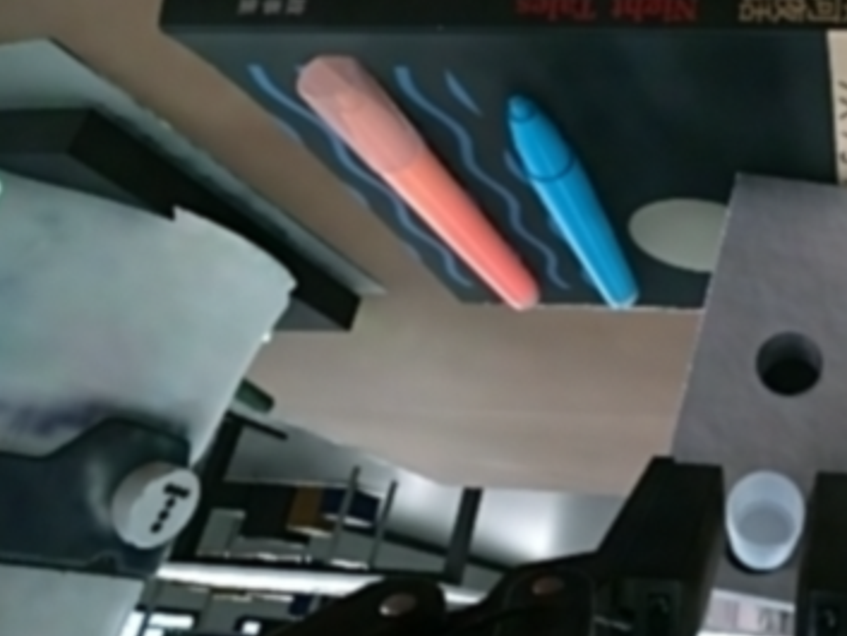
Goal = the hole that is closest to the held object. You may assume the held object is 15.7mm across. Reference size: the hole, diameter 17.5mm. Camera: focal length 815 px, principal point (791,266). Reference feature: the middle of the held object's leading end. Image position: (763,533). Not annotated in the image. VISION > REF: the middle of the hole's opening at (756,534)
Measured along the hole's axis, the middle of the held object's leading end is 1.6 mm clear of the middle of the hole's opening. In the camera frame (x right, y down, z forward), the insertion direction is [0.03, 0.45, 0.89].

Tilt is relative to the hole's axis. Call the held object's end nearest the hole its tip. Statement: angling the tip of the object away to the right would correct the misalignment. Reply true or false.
true
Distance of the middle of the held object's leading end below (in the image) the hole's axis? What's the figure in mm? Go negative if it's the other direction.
0.0
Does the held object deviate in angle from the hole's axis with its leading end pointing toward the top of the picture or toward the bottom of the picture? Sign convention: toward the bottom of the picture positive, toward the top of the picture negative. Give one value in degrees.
-0.3
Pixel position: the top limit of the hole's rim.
(757,496)
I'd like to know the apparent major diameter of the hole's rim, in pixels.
78 px
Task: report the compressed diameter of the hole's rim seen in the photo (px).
74 px
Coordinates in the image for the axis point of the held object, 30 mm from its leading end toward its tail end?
(765,511)
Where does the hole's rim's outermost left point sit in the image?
(719,535)
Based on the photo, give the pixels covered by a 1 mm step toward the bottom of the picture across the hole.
4.4
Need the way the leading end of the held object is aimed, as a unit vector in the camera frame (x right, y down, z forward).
[-0.04, 0.44, 0.89]
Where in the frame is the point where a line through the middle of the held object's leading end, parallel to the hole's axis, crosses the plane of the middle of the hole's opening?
(764,535)
